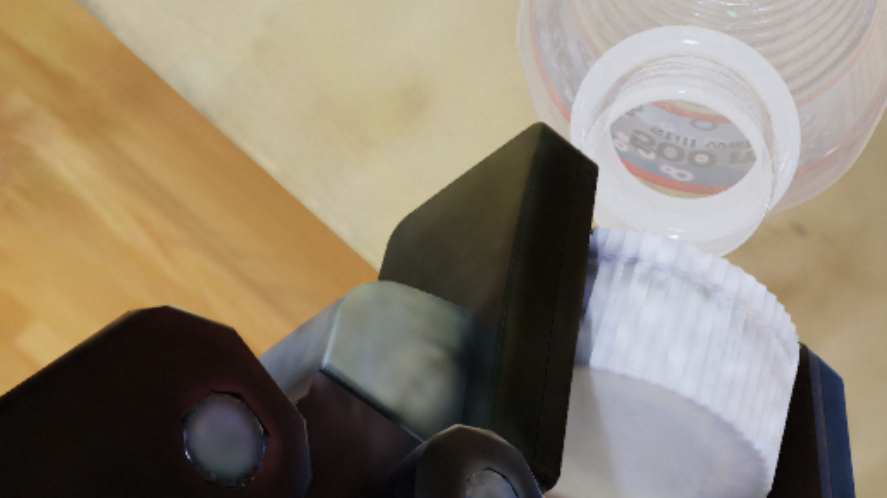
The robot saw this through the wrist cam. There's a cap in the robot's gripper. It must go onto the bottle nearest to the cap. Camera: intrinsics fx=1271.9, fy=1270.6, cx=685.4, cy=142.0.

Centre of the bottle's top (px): (674, 180)
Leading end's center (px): (648, 321)
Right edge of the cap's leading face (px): (797, 362)
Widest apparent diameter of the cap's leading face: 308 px
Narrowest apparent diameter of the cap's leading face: 166 px
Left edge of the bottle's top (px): (579, 157)
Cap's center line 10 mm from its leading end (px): (623, 409)
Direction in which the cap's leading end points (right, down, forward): [0.21, -0.73, 0.65]
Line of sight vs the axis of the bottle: 26°
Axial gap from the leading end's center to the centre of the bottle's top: 40 mm
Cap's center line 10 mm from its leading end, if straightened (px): (634, 378)

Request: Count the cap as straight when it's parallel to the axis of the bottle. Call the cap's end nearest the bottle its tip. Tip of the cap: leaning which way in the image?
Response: Right

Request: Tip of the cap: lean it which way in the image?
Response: Left

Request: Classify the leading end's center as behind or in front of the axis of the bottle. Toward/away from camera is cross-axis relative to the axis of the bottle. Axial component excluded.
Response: In front

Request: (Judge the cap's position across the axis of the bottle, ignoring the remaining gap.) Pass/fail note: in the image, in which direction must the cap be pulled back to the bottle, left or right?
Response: Left

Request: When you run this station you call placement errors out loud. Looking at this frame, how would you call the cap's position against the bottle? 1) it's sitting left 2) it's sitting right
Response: 2

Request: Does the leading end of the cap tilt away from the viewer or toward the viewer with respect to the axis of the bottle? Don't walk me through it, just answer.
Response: Toward
